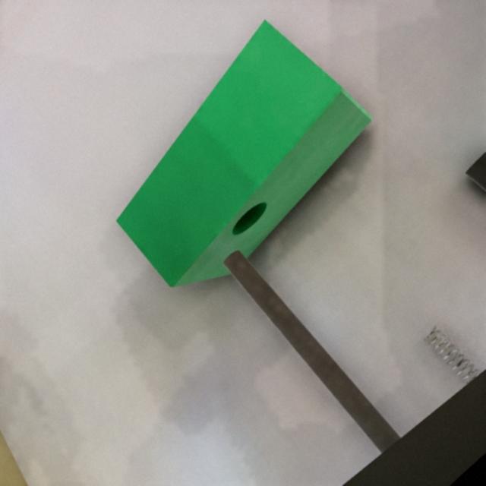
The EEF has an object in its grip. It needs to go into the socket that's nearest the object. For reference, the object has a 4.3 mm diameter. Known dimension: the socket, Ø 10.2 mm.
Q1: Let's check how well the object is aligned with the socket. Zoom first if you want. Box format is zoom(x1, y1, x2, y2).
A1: zoom(90, 120, 370, 400)
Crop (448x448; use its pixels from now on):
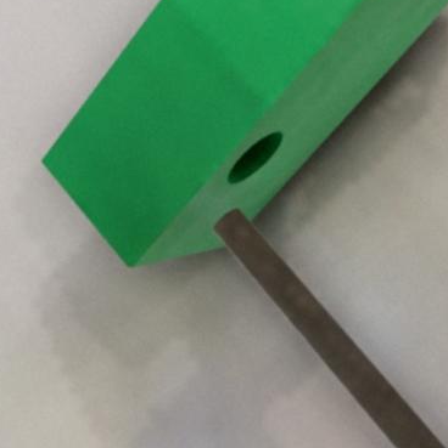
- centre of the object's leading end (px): (226, 220)
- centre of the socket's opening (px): (255, 158)
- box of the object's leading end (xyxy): [213, 208, 240, 231]
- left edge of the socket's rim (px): (228, 183)
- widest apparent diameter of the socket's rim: 73 px
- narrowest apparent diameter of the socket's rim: 22 px
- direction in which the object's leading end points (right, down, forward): [-0.62, -0.71, 0.34]
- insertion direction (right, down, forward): [-0.65, -0.71, 0.28]
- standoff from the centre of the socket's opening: 6.1 mm
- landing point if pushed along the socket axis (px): (196, 186)
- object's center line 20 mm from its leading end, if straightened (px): (332, 338)
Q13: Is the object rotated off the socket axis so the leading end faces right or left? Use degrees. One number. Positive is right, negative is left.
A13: 1.1
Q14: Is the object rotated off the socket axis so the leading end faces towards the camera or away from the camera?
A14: away
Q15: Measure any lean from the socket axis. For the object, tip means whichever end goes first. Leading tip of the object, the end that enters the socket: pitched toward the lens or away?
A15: Away
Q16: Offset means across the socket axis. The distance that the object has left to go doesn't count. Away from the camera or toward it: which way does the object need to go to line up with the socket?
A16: away
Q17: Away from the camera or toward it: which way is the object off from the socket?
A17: toward
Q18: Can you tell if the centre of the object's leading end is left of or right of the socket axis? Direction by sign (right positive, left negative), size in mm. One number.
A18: -8.5
